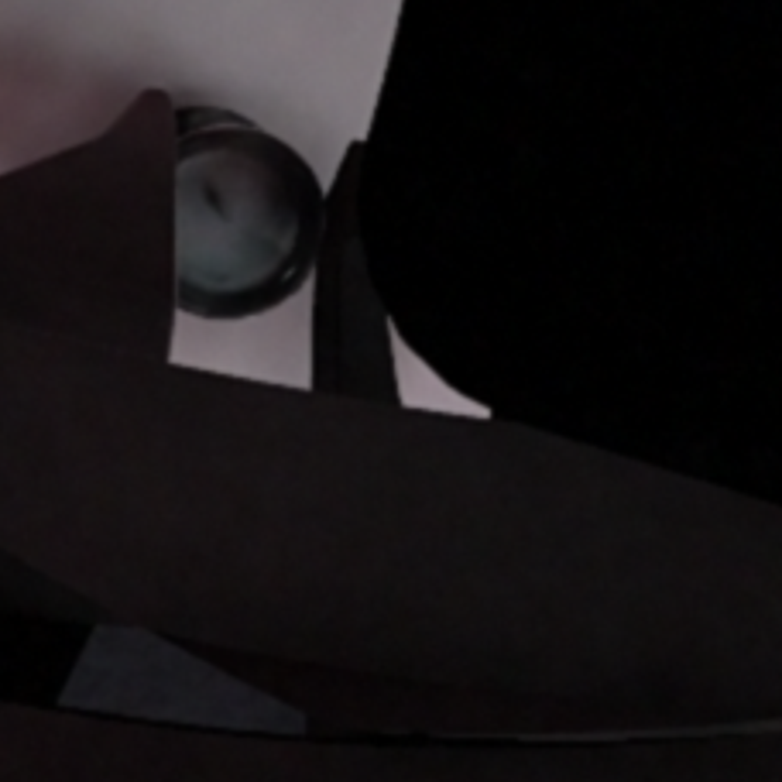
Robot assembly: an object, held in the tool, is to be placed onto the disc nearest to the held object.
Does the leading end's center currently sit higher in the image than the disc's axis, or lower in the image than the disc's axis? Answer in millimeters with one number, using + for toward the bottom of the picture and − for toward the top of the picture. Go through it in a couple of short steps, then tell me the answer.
Leading end at (227, 221), disc at (203, 205)
Gap along the axis ≈ 15.6 mm
Pushed straight on, it lands at (201, 205)
Its miss has a component of 0.3 px toward the bottom of the picture
Scale that way ≈ 6.52 px/mm
Offset = 0.3 / 6.52 = 0.0 mm
=> 0.0
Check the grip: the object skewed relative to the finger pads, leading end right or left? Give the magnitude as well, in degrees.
Unclear from this view: somewhere between 9 degrees left and 28 degrees right. A closer look or another angle would help.
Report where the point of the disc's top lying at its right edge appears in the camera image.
(296, 201)
